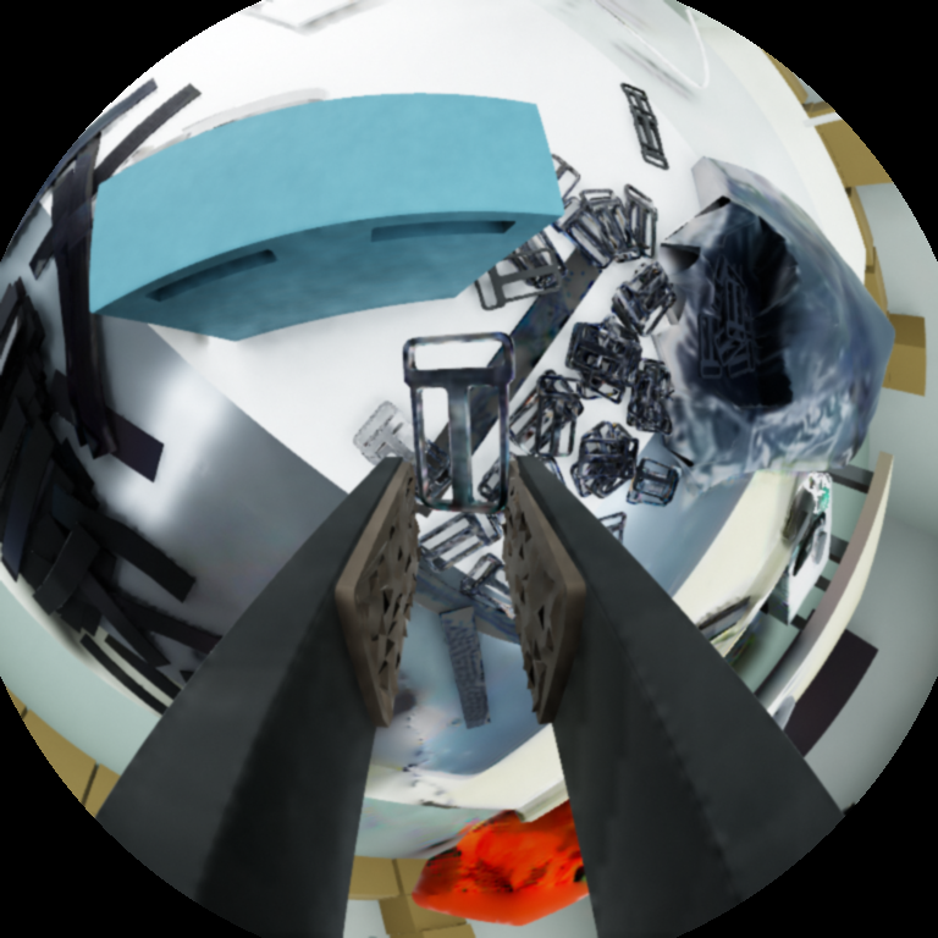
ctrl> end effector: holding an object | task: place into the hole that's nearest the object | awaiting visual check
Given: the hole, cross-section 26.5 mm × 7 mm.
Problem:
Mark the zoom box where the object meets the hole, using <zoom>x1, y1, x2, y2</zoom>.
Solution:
<zoom>170, 110, 640, 580</zoom>
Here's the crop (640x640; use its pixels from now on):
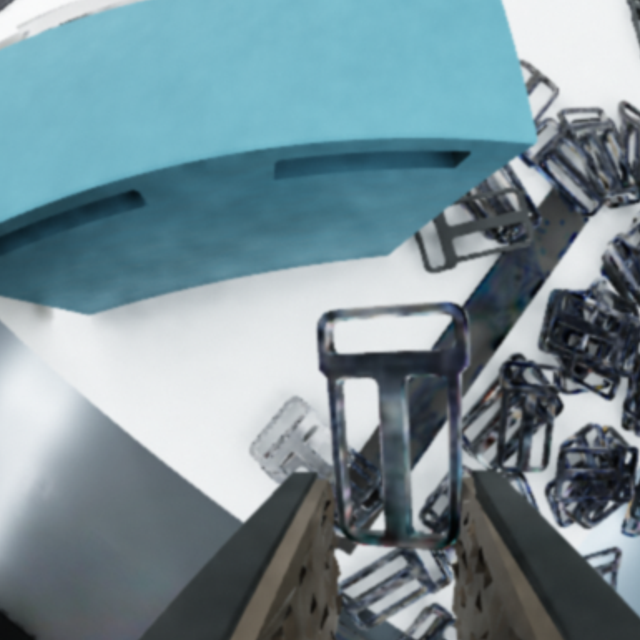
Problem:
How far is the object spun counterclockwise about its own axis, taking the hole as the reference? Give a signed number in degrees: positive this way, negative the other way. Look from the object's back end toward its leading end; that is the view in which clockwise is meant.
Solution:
31
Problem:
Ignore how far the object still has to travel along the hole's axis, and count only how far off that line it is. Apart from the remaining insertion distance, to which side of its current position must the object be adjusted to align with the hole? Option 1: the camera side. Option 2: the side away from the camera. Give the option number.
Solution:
1
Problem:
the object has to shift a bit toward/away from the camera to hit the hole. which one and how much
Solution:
toward, 3 mm
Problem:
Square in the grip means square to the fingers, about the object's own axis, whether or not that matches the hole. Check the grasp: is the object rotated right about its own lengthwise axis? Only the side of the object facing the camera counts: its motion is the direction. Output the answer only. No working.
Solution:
no
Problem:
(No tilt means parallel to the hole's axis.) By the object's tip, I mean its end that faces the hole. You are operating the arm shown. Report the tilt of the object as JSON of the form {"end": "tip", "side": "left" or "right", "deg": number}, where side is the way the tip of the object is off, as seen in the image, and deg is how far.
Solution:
{"end": "tip", "side": "right", "deg": 6}
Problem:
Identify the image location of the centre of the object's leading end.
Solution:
(389, 305)
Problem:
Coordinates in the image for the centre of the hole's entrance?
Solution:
(373, 161)
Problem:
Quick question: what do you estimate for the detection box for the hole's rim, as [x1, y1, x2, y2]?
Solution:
[273, 151, 473, 180]
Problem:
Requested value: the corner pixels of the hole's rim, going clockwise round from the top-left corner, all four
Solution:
(274, 160), (473, 151), (454, 168), (273, 180)
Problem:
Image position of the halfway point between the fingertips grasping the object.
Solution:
(396, 550)
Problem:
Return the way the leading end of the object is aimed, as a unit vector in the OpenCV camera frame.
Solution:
[-0.04, -0.95, -0.29]
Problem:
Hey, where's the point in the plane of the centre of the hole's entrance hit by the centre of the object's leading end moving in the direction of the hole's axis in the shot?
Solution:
(368, 170)
